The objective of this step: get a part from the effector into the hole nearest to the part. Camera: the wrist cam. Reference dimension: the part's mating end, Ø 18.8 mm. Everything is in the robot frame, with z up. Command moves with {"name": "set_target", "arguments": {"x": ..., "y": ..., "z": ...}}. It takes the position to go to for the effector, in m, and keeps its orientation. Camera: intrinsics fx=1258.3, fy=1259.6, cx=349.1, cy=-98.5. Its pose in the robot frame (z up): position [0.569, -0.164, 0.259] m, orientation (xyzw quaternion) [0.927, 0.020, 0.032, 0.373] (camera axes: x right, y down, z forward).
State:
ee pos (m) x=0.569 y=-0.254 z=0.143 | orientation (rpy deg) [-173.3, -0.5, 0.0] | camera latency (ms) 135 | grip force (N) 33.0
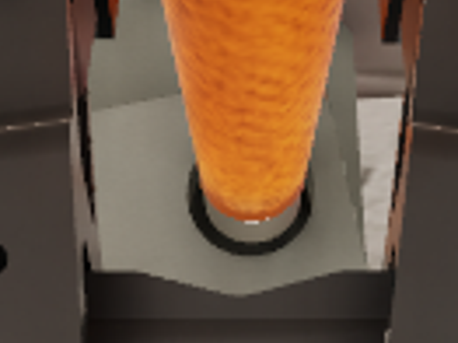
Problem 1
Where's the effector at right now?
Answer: x=0.569 y=-0.254 z=0.143
